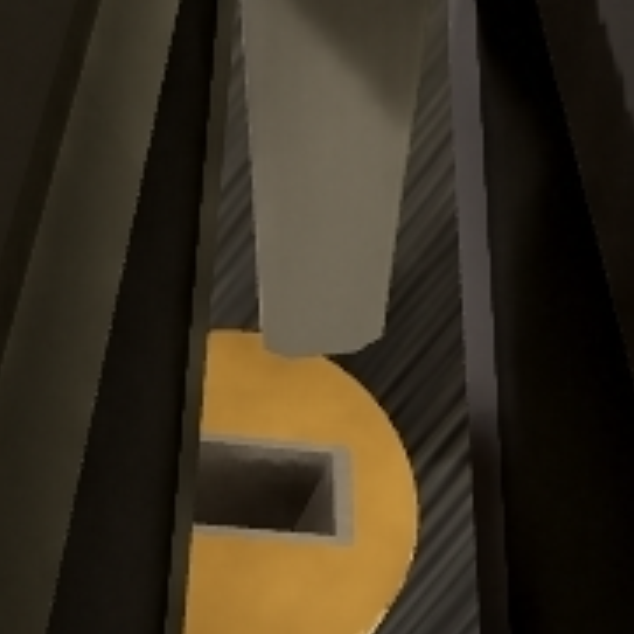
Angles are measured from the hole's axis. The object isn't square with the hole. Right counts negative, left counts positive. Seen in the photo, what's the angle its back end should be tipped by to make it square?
-12°
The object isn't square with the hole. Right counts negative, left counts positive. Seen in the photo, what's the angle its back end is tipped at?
12°
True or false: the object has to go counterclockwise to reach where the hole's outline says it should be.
False.
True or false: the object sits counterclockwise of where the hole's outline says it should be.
True.
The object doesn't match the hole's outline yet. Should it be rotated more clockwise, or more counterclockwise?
It should be rotated more clockwise.
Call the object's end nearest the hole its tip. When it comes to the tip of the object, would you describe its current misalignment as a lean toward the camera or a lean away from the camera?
Away
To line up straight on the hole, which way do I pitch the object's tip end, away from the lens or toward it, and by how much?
Toward the lens, 5°
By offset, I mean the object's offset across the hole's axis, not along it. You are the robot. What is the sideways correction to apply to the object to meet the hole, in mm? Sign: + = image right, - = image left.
-1 mm
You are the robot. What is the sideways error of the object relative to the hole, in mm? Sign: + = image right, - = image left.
+1 mm
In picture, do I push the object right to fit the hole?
No
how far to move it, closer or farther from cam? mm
farther, 2 mm
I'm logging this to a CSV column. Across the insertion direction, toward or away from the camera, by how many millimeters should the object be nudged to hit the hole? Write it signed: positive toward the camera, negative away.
-2
